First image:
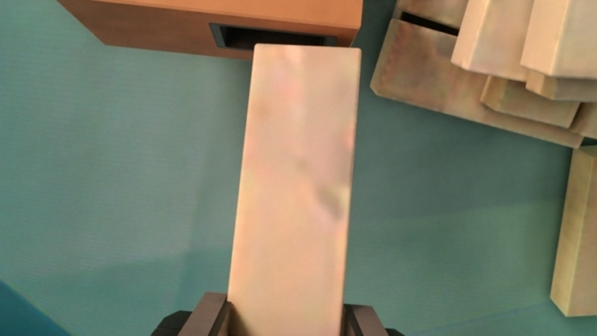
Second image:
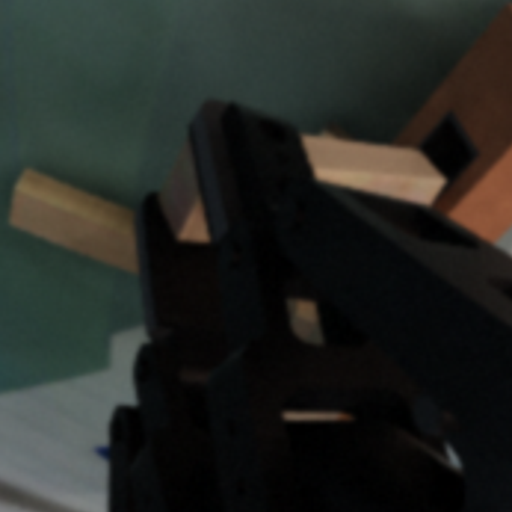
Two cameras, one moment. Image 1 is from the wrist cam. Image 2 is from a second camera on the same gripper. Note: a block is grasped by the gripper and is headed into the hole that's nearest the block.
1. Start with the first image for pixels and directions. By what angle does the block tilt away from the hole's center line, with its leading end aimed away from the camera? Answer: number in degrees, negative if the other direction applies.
5
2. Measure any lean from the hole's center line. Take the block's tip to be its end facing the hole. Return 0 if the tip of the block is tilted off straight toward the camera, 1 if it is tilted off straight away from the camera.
1
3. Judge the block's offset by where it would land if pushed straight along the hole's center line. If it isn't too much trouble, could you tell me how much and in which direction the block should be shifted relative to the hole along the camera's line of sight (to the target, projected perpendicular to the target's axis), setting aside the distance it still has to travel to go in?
4.5 mm away from the camera
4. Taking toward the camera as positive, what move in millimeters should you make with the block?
-4.5 mm
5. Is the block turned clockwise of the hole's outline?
No.
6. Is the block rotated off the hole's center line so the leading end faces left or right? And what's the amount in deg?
0°
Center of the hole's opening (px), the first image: [273, 42]
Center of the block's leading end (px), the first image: [309, 56]
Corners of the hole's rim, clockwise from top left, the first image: [218, 25], [328, 37], [321, 57], [225, 46]
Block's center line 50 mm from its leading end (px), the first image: [291, 265]
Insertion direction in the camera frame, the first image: [0.09, -0.99, 0.07]
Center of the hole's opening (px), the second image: [433, 166]
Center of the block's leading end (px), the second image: [411, 197]
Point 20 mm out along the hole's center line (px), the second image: [383, 157]
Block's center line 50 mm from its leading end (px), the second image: [274, 188]
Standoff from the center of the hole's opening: 4.2 mm
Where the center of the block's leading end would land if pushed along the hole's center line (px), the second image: [421, 198]
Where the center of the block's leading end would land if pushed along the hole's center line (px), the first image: [311, 40]
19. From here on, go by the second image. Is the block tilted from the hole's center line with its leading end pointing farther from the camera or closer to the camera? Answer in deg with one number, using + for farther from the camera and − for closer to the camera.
4
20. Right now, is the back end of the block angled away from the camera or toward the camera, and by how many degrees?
Toward the camera, 4 degrees
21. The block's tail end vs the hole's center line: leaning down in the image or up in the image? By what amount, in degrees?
Down, 3°
